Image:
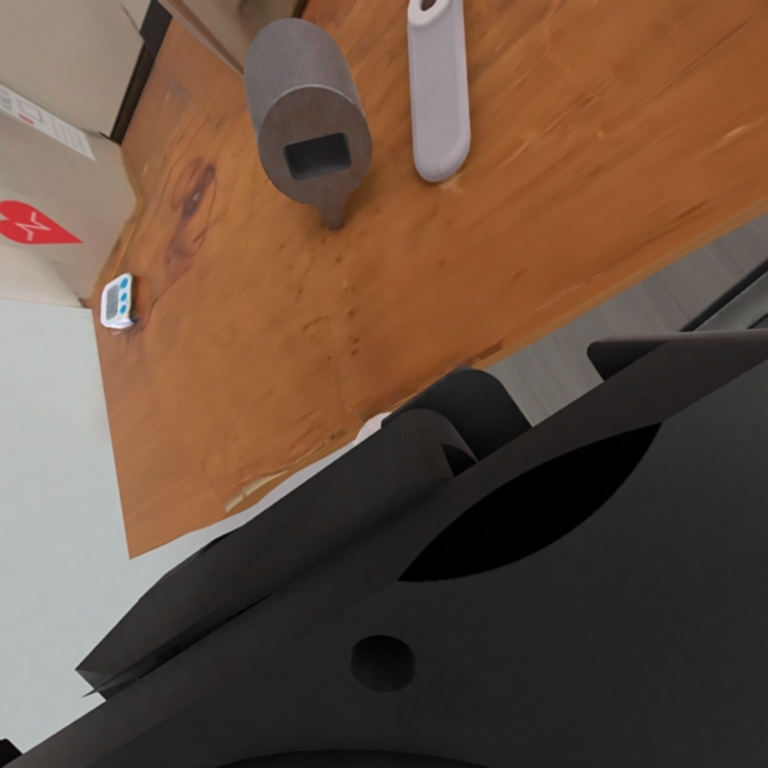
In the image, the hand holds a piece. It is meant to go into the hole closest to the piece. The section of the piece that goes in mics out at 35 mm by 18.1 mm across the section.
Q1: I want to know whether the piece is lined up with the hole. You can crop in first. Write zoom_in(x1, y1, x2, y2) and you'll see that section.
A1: zoom_in(140, 70, 550, 480)
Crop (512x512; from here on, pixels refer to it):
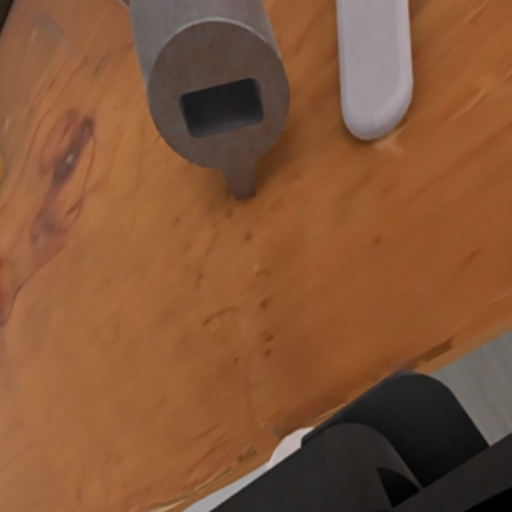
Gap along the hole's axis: 155.7 mm
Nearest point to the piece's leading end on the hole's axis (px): (311, 432)
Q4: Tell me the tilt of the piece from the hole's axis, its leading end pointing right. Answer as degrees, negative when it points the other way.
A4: -15
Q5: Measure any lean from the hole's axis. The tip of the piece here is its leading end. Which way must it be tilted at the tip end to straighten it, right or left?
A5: right
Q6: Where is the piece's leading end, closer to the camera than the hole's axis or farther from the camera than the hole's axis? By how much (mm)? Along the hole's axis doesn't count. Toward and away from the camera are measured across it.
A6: 0.0 mm
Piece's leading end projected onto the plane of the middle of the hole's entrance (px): (207, 113)
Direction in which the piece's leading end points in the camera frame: [-0.49, -0.78, 0.38]
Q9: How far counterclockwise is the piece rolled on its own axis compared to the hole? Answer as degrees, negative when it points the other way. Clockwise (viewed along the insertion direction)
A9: -27
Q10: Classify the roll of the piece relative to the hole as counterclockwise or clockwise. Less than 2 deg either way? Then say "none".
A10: Clockwise
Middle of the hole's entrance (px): (223, 110)
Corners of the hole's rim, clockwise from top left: (174, 95), (258, 75), (265, 122), (191, 140)
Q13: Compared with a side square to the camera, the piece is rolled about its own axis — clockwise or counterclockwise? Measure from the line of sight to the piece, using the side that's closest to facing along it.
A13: Clockwise
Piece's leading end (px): (292, 437)
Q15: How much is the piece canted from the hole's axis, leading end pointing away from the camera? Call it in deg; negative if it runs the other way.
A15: 15
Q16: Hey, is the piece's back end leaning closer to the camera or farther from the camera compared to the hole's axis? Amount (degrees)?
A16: 15 deg closer
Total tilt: 21 deg
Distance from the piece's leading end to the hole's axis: 7.7 mm
